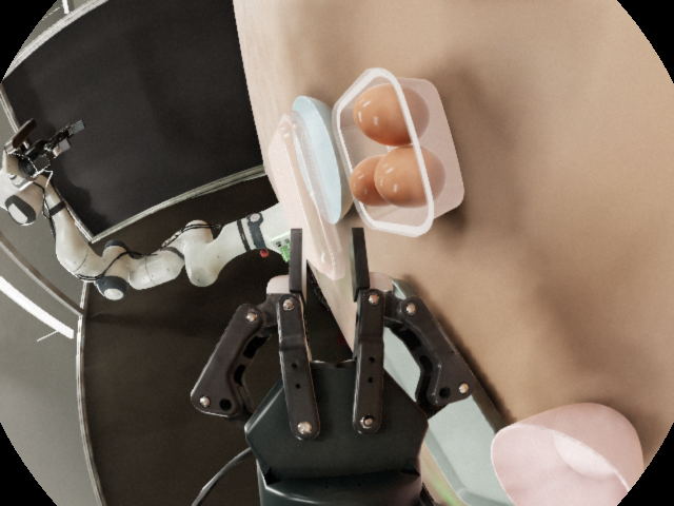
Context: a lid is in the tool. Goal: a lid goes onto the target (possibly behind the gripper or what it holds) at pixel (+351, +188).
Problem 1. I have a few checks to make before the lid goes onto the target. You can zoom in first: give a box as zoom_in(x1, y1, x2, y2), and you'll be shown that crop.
zoom_in(180, 50, 440, 310)
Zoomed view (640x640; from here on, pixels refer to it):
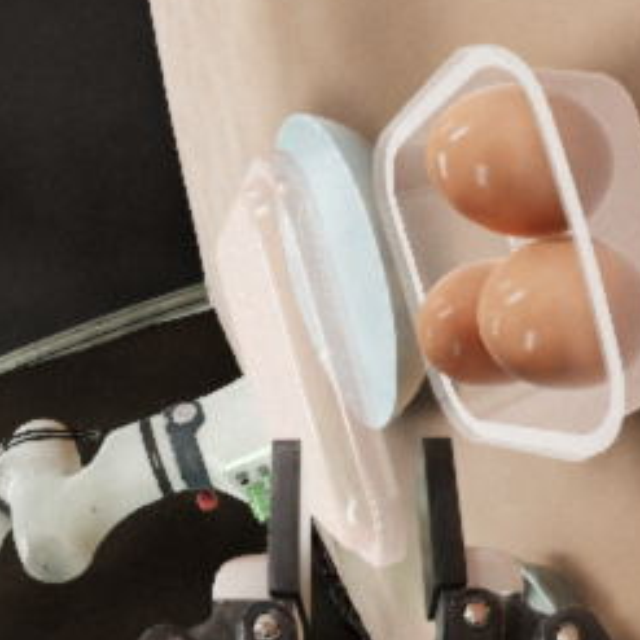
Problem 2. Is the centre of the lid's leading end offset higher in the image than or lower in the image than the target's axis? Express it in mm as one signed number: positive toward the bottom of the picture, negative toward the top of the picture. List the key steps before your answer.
Leading end at [308, 360], target at [422, 340]
Gap along the axis ≈ 33.9 mm
Pushed straight on, it lands at [418, 326]
Its miss has a component of 14.7 px toward the top of the picture
Scale that way ≈ 3.41 px/mm
Offset = 14.7 / 3.41 = 4.3 mm
Answer: -4.3
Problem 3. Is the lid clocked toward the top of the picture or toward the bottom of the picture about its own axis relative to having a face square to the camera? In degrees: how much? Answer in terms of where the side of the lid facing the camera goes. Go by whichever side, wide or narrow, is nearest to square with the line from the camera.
4° down
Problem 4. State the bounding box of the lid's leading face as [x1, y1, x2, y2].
[237, 120, 424, 586]
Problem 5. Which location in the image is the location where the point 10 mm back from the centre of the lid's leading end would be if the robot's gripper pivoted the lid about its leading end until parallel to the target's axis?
[274, 371]
